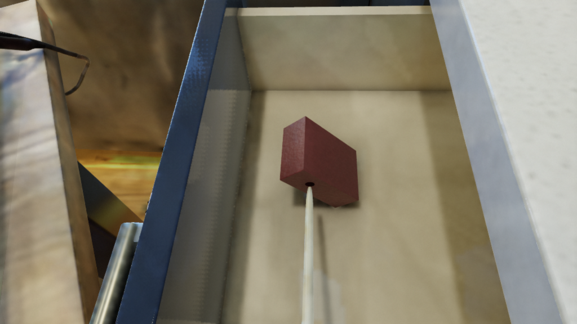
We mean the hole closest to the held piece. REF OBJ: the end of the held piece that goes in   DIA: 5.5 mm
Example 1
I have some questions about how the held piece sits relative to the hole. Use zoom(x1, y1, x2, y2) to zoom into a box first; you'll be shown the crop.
zoom(270, 140, 370, 240)
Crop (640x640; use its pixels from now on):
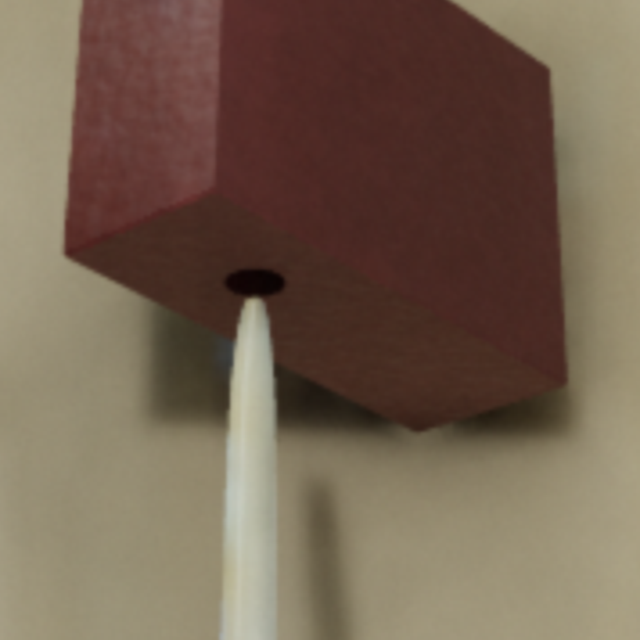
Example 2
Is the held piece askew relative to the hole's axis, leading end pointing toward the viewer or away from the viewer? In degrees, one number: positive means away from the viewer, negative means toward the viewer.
22.6
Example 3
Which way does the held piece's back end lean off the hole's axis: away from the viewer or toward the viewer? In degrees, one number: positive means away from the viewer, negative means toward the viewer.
-22.6
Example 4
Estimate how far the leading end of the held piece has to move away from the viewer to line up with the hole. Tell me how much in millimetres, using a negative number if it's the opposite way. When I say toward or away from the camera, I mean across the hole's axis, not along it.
8.5
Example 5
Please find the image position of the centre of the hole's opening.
(254, 282)
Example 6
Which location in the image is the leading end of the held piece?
(254, 302)
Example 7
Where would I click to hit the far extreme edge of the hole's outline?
(254, 297)
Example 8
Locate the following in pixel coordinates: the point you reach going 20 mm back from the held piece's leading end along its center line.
(252, 412)
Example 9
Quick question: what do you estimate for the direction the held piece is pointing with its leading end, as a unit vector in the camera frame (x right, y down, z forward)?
[0.06, -0.59, 0.80]
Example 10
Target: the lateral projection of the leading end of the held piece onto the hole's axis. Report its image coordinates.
(253, 332)
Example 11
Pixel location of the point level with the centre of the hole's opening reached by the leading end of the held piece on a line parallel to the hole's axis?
(255, 251)
